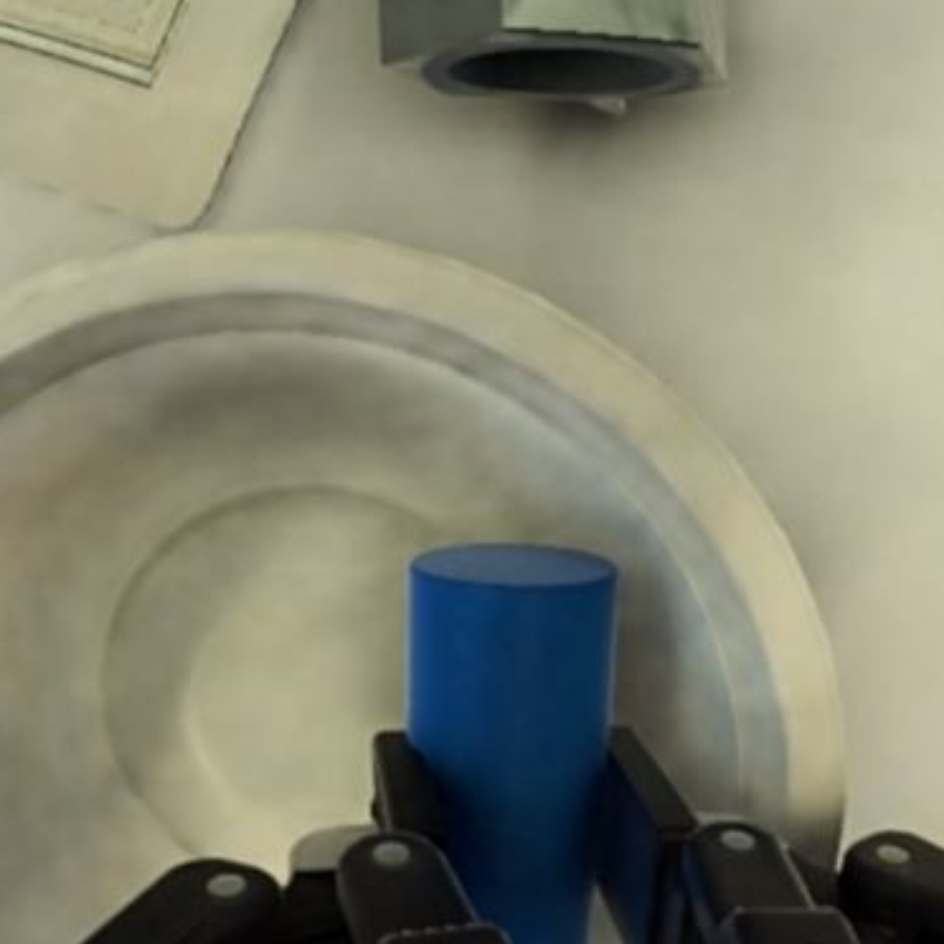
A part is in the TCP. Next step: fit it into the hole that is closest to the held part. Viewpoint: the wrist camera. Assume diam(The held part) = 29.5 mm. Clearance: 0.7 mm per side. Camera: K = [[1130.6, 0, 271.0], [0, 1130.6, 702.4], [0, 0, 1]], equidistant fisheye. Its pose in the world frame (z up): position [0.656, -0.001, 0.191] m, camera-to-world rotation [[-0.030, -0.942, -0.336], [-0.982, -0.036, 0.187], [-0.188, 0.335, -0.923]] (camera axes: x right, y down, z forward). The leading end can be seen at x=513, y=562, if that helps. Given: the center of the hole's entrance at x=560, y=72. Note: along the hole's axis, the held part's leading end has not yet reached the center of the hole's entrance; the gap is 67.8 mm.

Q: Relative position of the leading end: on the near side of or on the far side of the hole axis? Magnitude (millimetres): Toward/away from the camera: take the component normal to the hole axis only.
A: near side, 2.3 mm
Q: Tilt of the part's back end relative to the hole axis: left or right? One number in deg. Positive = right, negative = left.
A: 0
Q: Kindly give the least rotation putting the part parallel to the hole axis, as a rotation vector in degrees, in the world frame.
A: [0, -1, 0]
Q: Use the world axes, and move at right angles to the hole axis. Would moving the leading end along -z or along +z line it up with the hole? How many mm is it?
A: -z, 2.0 mm
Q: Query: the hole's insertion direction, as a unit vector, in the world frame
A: [1.00, 0.00, 0.00]
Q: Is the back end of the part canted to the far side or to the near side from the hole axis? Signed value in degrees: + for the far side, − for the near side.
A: -1
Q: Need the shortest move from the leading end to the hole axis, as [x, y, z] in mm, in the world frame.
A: [0.0, -6.7, -2.0]
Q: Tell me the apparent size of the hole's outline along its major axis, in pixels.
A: 229 px
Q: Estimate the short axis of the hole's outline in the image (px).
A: 46 px
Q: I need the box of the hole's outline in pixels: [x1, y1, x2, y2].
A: [446, 47, 675, 93]
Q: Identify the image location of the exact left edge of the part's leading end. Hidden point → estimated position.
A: x=408, y=558
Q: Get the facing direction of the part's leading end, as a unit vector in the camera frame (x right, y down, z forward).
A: [-0.03, -0.95, -0.33]
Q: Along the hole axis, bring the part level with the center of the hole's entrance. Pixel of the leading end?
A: x=510, y=68
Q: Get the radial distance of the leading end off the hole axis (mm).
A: 7.0 mm
